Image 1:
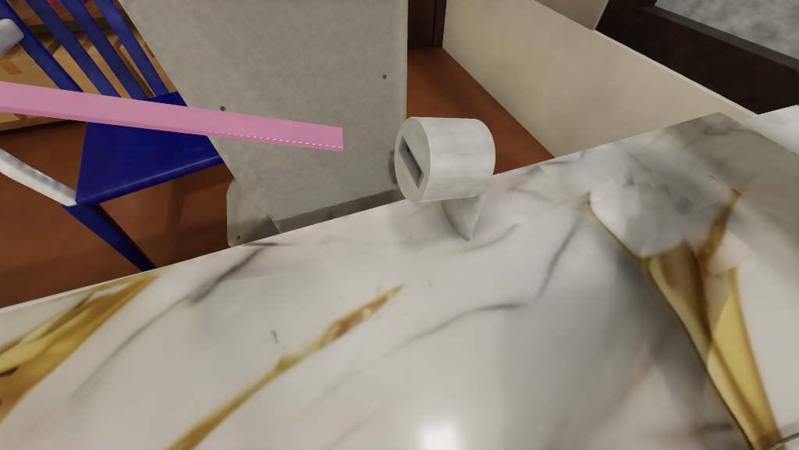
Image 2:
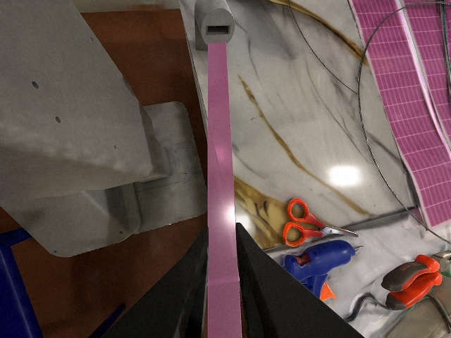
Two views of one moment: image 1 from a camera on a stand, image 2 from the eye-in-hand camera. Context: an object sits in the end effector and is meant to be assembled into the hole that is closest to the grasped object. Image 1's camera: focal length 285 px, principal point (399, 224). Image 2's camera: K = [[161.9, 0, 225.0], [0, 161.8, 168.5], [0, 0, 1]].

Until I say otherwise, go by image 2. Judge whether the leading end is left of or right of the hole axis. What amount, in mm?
6.2 mm left
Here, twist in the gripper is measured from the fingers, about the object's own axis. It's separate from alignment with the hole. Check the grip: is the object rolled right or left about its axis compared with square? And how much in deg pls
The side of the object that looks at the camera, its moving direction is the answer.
2.0° left
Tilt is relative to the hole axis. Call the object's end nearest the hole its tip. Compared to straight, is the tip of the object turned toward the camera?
No
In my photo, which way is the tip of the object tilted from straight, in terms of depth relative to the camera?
Away from the camera
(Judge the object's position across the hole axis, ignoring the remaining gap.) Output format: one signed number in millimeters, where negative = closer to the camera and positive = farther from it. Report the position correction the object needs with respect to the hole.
9.6
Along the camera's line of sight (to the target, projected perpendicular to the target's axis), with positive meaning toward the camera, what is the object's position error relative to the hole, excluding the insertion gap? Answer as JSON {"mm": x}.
{"mm": 9.6}
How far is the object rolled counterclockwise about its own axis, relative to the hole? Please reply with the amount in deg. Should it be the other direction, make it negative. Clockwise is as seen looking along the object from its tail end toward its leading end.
8.3
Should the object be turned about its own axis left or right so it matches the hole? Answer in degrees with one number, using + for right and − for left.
8.3
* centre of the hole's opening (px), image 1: (410, 161)
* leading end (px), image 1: (342, 139)
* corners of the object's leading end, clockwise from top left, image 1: (343, 127), (343, 147), (342, 151), (342, 131)
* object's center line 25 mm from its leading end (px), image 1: (284, 131)
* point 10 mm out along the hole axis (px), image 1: (391, 161)
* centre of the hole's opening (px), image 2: (218, 30)
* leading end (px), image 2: (217, 43)
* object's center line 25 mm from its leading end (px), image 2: (217, 60)
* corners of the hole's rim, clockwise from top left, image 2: (207, 26), (228, 25), (228, 33), (207, 34)
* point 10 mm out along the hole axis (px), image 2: (220, 35)
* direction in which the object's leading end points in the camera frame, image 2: [-0.04, -0.94, 0.34]
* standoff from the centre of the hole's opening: 31.7 mm
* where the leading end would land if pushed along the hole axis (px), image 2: (209, 24)
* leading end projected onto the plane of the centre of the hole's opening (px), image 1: (406, 138)
